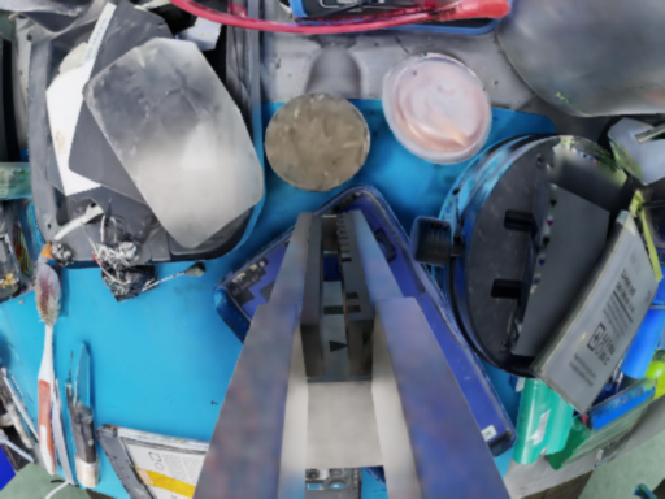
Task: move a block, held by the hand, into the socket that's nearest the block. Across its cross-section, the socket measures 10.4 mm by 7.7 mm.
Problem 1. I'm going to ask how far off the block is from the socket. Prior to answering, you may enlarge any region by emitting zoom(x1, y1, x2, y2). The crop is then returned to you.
zoom(250, 180, 420, 350)
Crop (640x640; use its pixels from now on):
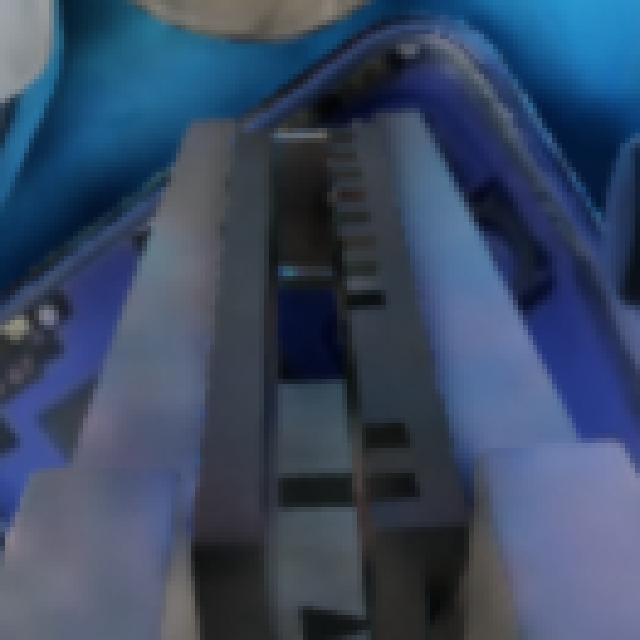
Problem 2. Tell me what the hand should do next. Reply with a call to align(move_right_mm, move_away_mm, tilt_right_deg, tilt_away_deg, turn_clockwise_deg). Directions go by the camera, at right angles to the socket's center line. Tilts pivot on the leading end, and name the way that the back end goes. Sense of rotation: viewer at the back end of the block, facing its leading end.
align(0.2, -0.8, 0, -1, 6)
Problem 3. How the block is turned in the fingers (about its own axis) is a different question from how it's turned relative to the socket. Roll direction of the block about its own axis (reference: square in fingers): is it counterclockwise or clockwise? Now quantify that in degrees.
Hard to tell from this view: probably between 12° clockwise and 17° counterclockwise. A closer look or another angle would help.
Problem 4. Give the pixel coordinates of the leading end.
(312, 287)
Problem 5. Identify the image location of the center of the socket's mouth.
(321, 490)
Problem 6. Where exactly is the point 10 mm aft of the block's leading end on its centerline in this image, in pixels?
(307, 165)
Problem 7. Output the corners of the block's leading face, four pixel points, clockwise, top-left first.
(271, 285), (347, 281), (353, 290), (275, 294)
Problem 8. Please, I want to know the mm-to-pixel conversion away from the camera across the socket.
4.4
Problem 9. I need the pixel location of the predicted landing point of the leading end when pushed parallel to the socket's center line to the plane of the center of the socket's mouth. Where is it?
(319, 486)
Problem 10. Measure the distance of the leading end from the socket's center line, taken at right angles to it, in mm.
0.8 mm
